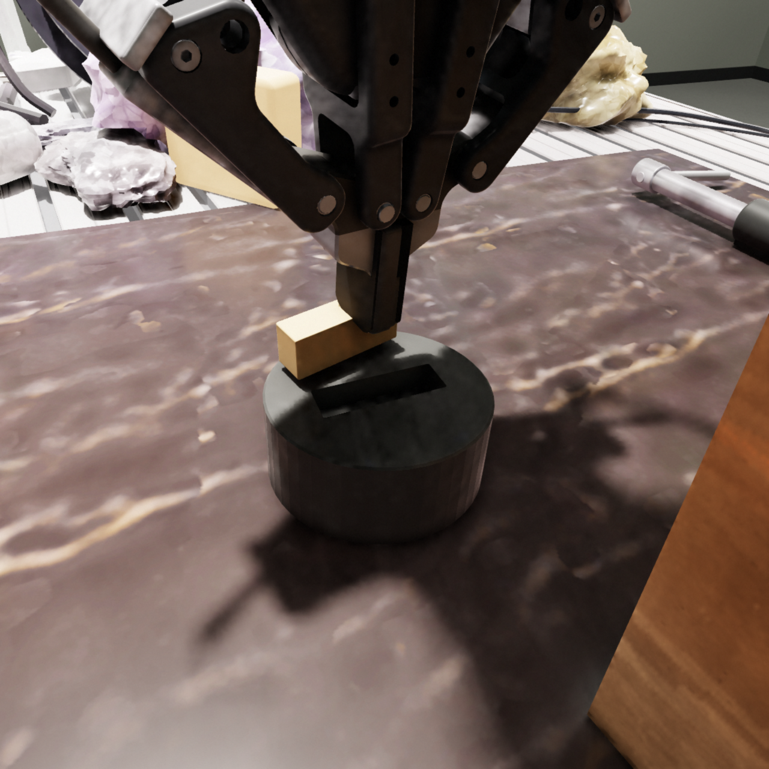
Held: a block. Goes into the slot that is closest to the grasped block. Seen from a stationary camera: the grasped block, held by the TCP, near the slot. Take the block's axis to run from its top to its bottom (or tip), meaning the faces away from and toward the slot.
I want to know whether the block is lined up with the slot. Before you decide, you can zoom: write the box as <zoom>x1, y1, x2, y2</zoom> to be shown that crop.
<zoom>180, 220, 520, 560</zoom>
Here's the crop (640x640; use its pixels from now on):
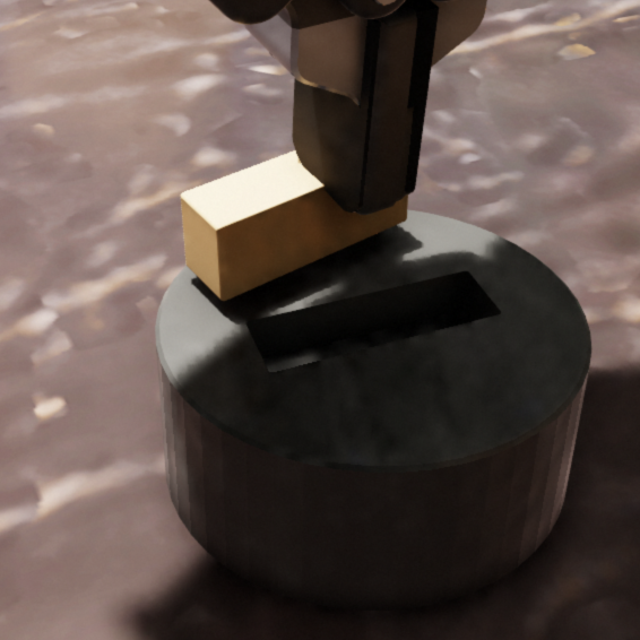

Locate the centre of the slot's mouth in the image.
[374, 318]

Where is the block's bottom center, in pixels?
[299, 243]

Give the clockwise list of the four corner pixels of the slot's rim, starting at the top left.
[239, 323], [467, 270], [506, 314], [269, 373]

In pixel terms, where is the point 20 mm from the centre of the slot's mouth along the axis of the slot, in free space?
[380, 218]

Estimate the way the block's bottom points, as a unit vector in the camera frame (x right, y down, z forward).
[-0.03, 0.80, 0.60]

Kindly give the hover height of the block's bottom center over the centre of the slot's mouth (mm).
3 mm

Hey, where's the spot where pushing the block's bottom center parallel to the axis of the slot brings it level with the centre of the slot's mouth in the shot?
[299, 257]

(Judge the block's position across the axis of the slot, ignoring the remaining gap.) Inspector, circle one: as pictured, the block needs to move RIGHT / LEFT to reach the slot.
Right

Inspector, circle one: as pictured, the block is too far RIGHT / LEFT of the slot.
Left

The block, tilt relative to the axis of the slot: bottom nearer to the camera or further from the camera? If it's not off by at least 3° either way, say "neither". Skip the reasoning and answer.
neither

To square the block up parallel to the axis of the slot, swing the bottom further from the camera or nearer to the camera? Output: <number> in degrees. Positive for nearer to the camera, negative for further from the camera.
1

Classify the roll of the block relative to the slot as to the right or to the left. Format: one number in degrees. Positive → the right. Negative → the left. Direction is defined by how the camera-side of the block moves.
15

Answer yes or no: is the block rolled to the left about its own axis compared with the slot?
No

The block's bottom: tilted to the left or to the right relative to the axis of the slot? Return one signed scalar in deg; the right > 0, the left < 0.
1

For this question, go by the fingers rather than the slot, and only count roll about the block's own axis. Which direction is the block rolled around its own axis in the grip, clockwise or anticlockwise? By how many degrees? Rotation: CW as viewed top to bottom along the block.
Anticlockwise, 7°

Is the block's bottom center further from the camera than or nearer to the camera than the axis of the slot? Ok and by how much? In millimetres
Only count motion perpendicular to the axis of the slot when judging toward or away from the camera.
Further, 18 mm

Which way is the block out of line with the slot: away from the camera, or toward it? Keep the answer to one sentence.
It is out of line away from the camera.
